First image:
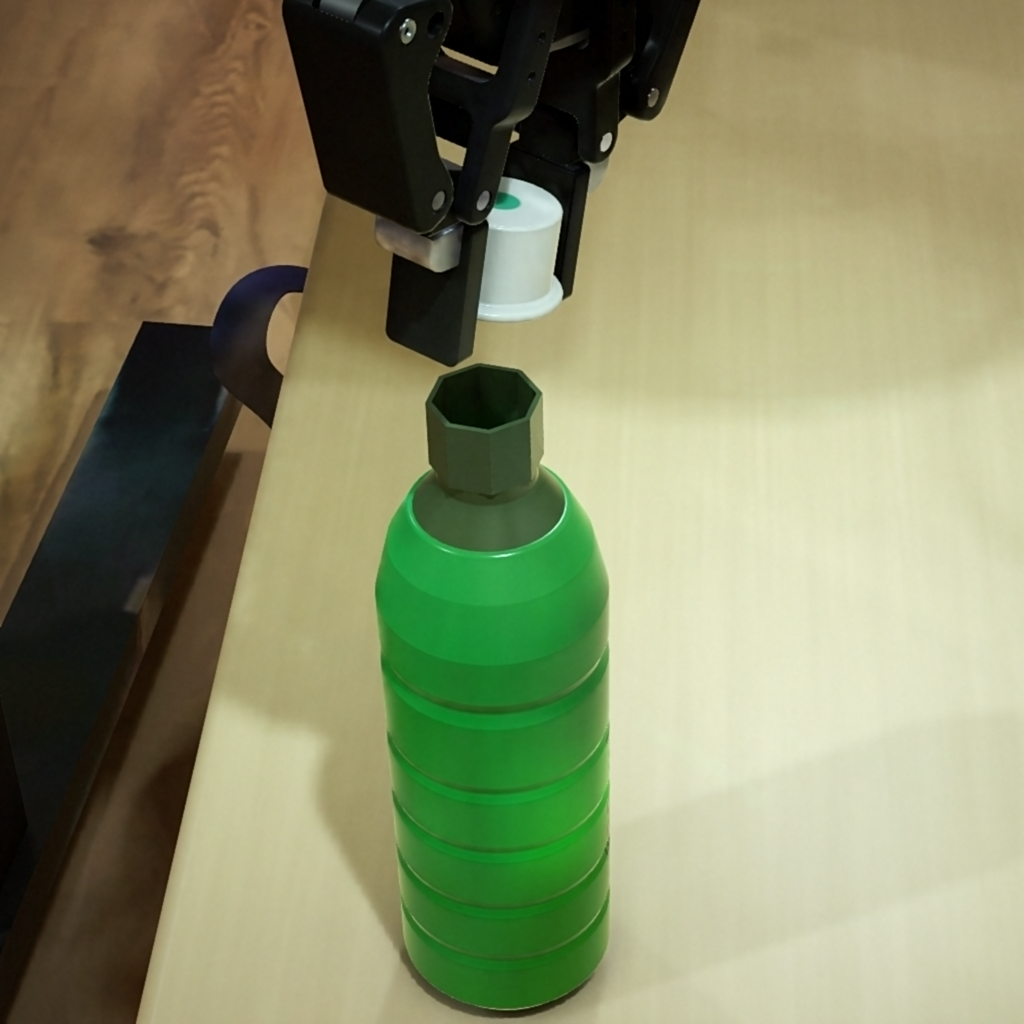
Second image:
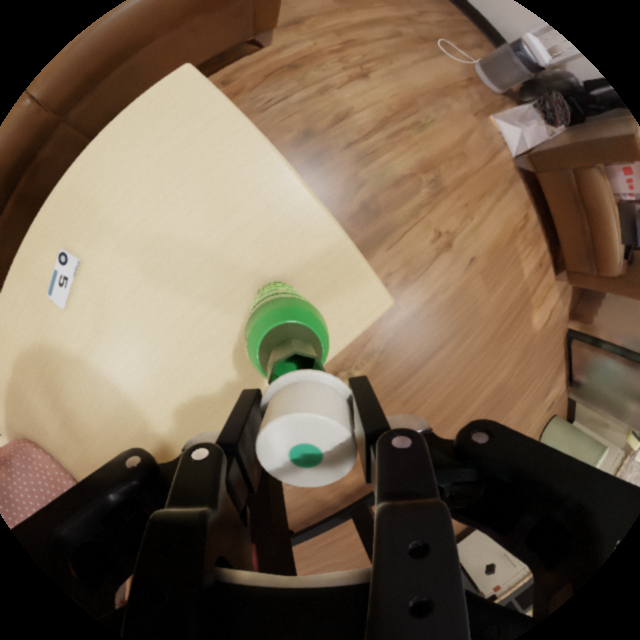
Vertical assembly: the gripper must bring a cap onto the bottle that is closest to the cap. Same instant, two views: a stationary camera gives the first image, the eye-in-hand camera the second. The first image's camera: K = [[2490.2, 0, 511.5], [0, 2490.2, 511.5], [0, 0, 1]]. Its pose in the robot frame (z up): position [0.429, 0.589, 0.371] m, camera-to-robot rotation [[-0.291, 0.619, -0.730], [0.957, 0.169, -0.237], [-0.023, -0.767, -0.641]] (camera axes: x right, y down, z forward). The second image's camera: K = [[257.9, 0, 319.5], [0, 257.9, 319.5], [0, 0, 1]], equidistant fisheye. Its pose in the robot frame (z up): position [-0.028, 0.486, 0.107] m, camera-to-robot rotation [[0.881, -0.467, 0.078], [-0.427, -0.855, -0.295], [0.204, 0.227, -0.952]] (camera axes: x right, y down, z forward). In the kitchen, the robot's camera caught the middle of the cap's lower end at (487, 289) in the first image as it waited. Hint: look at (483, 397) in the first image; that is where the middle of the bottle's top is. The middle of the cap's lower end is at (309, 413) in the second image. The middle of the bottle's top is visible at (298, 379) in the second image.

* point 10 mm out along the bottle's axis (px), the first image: (482, 365)
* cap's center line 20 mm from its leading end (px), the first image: (498, 213)
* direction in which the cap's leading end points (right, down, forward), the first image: [-0.13, 0.85, 0.51]
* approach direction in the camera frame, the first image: [0.02, 0.77, 0.64]
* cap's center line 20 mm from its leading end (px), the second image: (306, 448)
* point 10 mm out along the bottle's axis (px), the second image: (300, 388)
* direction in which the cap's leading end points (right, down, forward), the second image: [0.01, -0.22, 0.98]
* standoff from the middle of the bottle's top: 33.8 mm
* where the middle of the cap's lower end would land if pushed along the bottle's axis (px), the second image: (297, 374)
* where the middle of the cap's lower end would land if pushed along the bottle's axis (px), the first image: (491, 401)

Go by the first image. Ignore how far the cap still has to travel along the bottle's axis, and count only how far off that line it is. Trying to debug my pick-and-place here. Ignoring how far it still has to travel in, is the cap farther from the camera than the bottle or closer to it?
Closer

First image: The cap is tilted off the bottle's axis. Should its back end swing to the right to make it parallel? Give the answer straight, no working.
no

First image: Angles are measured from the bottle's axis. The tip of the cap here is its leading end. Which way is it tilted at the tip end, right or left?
left

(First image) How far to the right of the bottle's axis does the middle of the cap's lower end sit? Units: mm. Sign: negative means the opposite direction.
+1.9

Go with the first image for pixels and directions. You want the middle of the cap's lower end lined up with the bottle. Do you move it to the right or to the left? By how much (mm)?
left, 1.9 mm

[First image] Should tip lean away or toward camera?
away

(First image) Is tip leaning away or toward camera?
toward

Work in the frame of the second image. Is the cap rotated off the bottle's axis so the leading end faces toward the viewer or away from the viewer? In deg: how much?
away, 4°

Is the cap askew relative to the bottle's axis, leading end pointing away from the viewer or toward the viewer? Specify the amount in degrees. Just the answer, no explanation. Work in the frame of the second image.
away, 4°
